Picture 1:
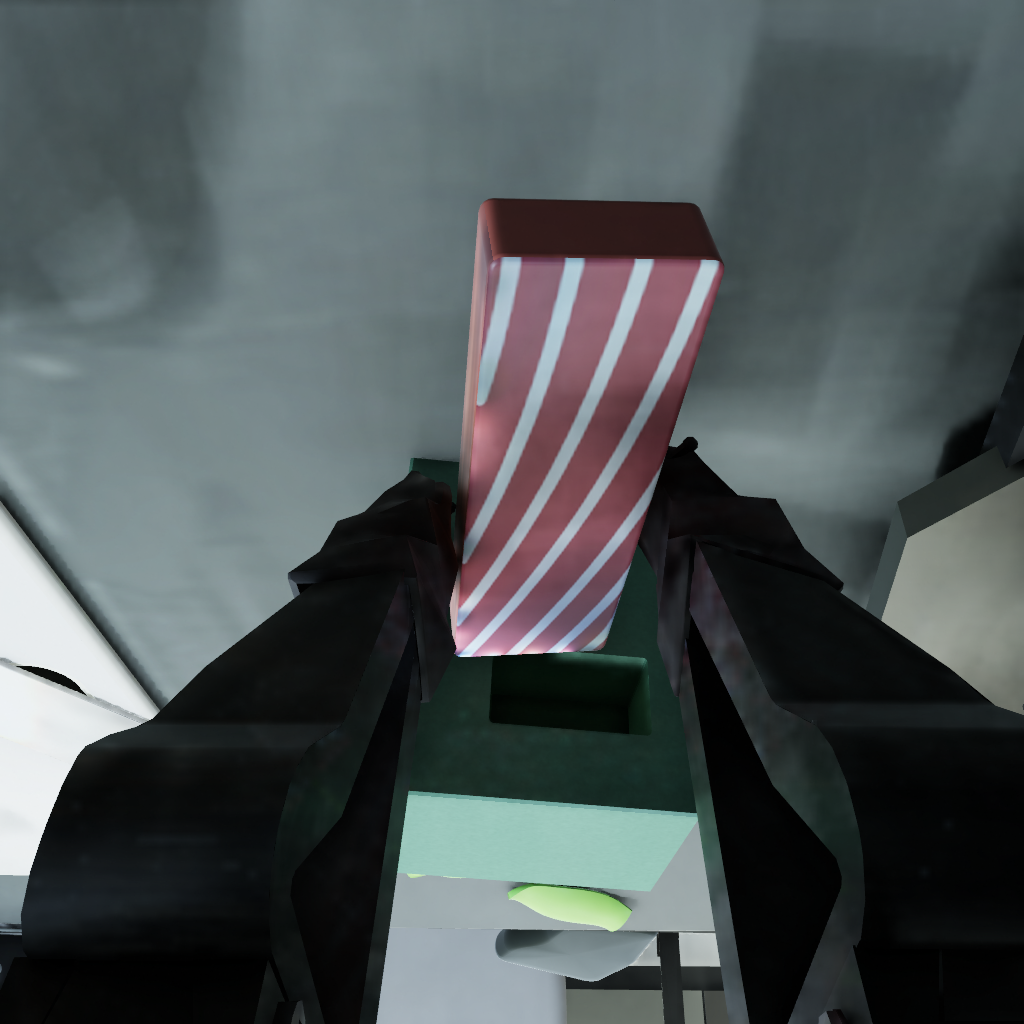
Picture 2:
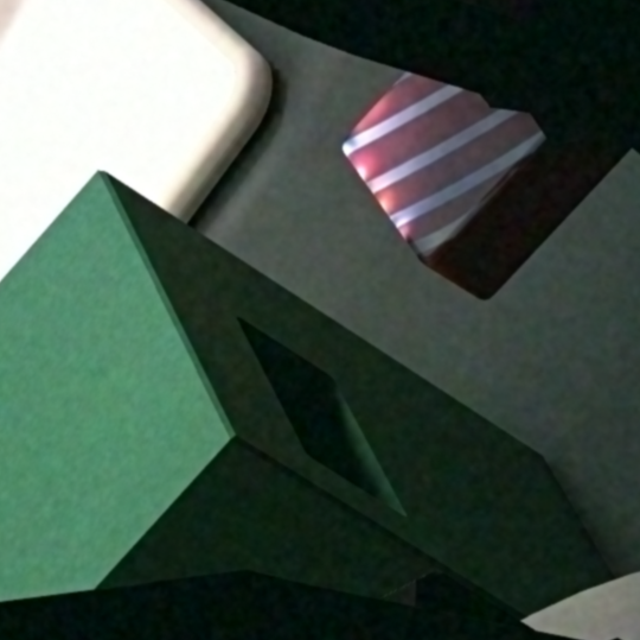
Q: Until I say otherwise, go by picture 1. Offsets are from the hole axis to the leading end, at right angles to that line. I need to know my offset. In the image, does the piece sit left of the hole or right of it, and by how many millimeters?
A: Left of it, 10.4 mm

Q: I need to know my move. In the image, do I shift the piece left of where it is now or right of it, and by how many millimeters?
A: Right of it, 10.4 mm

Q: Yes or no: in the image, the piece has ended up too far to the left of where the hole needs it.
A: Yes

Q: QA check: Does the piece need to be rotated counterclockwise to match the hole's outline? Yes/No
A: No

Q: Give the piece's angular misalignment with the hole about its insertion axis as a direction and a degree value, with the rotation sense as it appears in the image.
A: anticlockwise 9 deg

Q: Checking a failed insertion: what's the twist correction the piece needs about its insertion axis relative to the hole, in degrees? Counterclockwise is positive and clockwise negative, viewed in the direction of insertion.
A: -9°

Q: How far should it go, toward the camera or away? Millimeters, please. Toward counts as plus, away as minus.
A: -3.1 mm

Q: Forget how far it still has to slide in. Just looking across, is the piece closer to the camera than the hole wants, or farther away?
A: closer

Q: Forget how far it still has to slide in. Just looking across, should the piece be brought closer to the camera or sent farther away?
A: farther away
